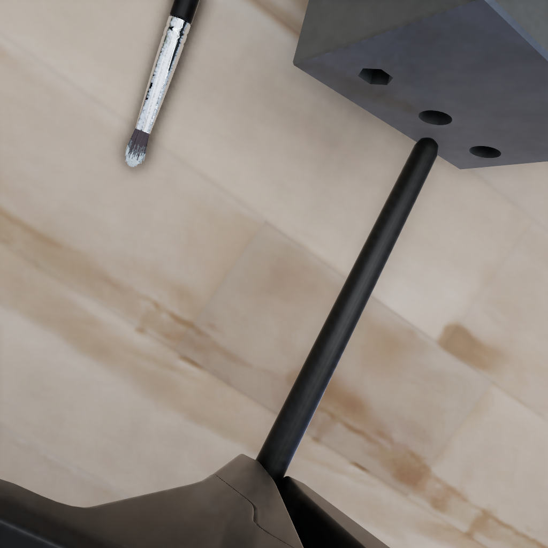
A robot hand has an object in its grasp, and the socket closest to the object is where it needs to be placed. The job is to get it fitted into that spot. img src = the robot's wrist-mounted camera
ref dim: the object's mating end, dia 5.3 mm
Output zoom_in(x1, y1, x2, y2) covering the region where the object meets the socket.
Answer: zoom_in(290, 70, 530, 310)
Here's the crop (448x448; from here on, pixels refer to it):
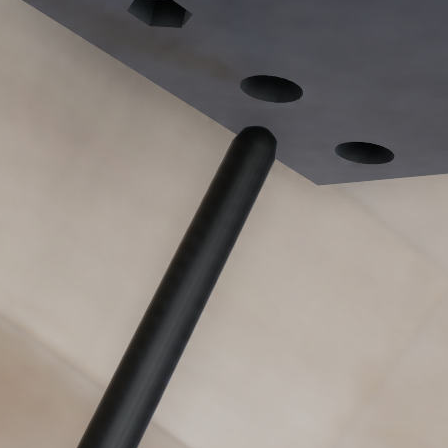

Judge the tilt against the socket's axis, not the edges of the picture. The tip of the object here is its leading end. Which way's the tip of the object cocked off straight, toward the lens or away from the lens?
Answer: Away

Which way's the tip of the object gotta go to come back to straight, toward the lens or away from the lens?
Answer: Toward

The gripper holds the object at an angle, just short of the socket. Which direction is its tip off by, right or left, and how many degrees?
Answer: Right, 12 degrees

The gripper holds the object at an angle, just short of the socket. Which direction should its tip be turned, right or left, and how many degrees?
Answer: Left, 12 degrees

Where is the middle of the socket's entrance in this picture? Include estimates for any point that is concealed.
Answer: (271, 89)

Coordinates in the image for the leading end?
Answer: (262, 130)

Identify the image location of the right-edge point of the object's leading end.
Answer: (282, 138)

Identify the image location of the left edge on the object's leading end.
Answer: (243, 122)

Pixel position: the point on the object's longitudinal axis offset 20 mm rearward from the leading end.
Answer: (181, 298)

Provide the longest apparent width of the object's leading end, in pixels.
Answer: 42

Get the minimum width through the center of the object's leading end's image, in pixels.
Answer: 17

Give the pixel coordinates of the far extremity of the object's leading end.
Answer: (260, 138)

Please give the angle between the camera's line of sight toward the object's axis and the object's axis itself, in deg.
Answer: 66

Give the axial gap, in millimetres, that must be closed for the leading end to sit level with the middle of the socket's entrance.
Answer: 4.6 mm

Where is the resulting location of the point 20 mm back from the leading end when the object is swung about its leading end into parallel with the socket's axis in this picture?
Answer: (220, 312)

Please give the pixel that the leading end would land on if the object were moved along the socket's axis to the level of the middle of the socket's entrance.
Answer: (272, 89)
